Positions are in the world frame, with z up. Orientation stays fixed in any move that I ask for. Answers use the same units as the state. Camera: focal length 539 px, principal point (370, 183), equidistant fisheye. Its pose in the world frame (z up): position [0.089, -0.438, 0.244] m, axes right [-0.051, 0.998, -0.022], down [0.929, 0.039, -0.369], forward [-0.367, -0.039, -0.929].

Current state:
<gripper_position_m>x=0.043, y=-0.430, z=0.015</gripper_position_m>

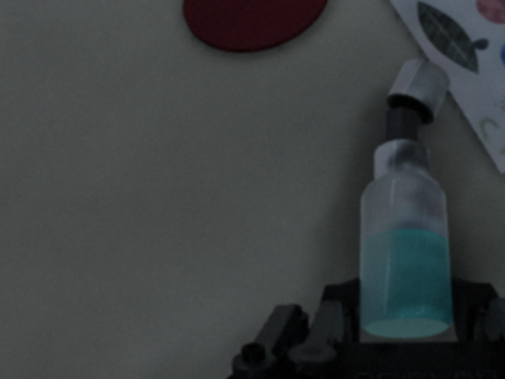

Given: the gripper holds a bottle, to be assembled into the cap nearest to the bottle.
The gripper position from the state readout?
x=0.043, y=-0.430, z=0.015
